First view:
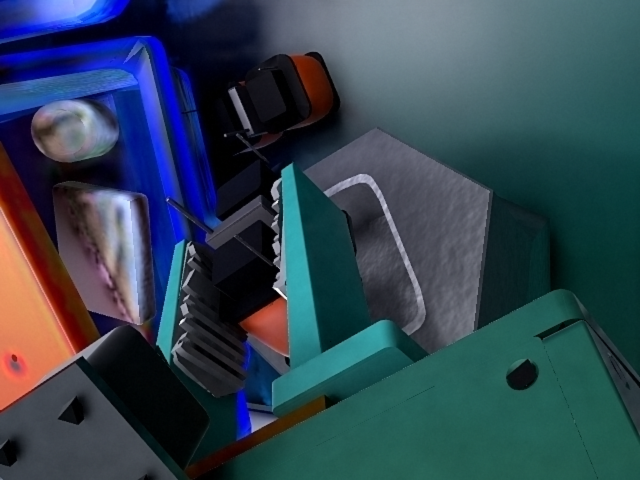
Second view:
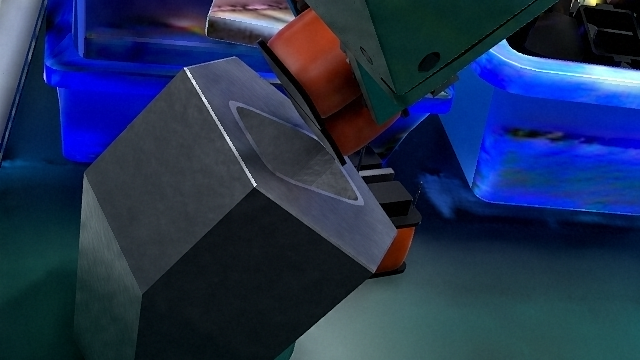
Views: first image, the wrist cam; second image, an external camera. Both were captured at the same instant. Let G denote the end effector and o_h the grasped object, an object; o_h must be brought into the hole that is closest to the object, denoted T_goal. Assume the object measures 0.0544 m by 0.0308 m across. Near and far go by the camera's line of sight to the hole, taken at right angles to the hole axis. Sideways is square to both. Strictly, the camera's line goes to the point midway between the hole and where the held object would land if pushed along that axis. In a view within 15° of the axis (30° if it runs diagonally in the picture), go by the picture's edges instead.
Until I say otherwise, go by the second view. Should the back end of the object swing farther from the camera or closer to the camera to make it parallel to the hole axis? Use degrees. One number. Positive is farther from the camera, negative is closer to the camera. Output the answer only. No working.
-20
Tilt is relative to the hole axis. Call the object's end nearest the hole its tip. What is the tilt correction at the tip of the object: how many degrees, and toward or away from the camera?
20° away from the camera
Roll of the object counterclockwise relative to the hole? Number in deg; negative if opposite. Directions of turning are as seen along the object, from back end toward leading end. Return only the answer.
0
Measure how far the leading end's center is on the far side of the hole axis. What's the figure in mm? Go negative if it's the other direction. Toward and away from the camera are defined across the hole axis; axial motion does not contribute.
-2.2
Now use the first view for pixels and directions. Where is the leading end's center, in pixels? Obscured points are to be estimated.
(321,286)
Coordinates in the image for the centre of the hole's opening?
(353,264)
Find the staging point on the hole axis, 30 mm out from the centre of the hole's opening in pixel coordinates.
(307,234)
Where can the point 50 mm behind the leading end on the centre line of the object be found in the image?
(206,193)
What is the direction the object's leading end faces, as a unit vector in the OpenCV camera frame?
[0.63, 0.54, 0.56]
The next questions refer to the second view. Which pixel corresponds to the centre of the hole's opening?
(299,155)
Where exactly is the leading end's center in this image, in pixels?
(300,107)
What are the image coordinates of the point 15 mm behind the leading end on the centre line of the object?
(337,80)
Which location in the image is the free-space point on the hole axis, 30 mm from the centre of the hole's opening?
(363,95)
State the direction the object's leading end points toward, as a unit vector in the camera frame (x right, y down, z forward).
[-0.80, 0.60, -0.04]
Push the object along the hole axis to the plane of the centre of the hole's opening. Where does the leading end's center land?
(275,132)
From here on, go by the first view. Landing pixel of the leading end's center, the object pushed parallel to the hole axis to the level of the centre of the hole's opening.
(340,296)
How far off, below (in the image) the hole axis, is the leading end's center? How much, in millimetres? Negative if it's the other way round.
+11.3
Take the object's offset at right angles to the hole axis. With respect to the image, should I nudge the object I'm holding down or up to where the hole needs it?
up
